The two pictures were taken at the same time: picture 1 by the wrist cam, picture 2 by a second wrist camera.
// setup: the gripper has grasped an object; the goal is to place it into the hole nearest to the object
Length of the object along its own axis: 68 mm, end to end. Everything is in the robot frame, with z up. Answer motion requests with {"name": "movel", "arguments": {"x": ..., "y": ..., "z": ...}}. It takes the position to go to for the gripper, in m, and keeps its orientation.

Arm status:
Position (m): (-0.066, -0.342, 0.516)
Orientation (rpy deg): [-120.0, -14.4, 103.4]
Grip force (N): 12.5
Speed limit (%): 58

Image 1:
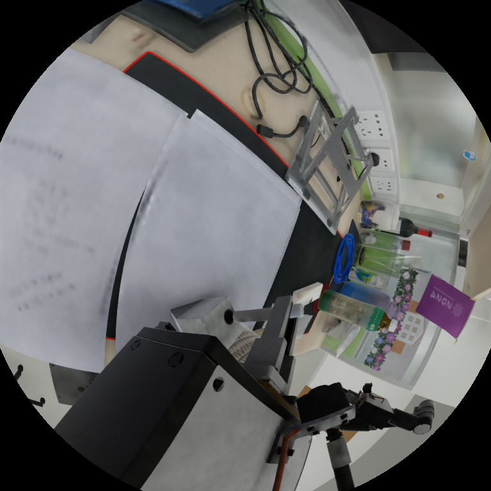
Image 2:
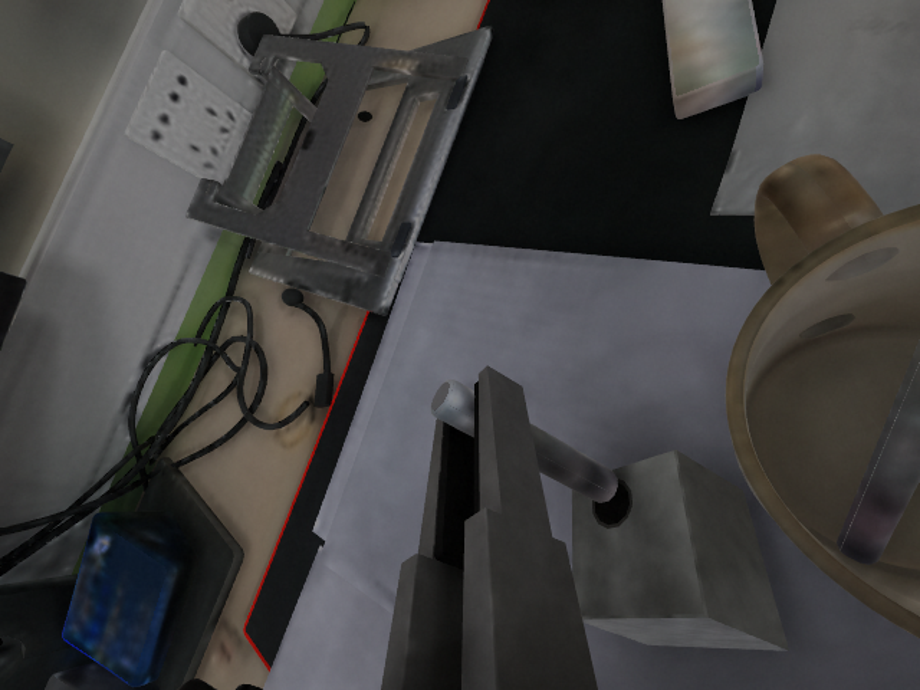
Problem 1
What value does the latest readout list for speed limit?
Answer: 58%
